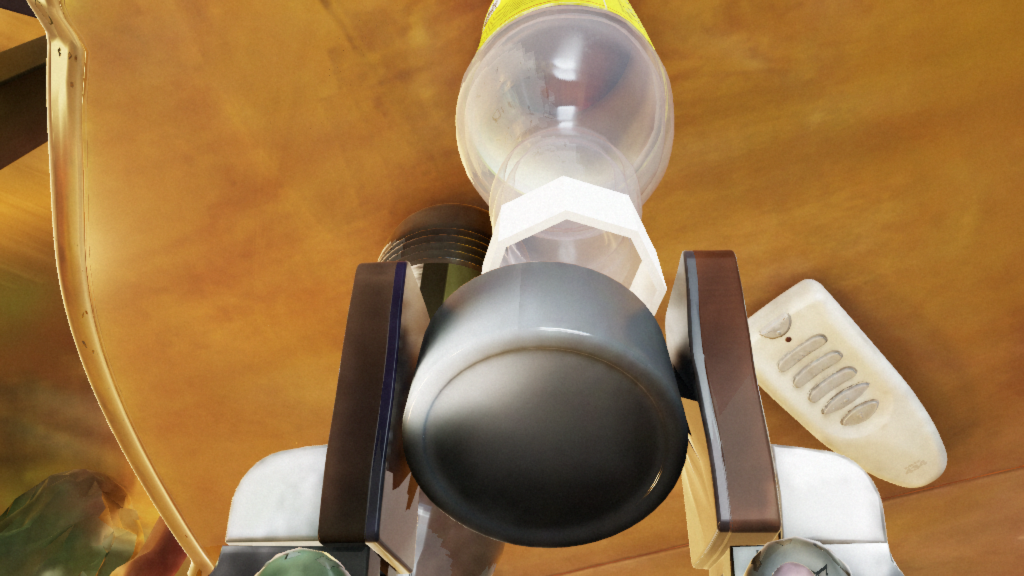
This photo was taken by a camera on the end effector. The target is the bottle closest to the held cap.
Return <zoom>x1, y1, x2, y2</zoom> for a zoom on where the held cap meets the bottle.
<zoom>320, 110, 720, 510</zoom>
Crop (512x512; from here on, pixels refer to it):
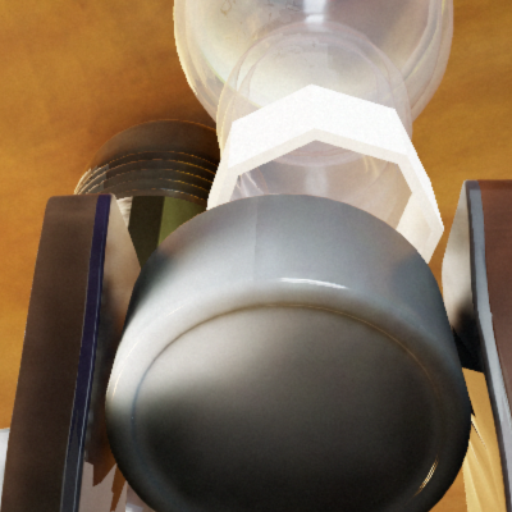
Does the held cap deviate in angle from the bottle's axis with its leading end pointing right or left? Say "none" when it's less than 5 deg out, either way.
none
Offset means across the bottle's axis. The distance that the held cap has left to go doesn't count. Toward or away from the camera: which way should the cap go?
Toward the camera
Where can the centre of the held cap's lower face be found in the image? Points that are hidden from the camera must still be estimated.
(285, 329)
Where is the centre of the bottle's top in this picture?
(321, 237)
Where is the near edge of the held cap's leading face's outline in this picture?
(277, 188)
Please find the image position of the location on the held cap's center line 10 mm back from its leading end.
(286, 387)
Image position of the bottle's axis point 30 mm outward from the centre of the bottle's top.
(333, 393)
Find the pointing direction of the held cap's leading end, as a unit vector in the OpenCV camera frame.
[0.03, -0.50, 0.87]
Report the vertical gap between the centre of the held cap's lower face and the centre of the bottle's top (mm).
16.6
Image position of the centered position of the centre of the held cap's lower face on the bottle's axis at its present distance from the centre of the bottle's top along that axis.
(327, 314)
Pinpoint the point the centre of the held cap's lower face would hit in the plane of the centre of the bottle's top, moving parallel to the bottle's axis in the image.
(284, 251)
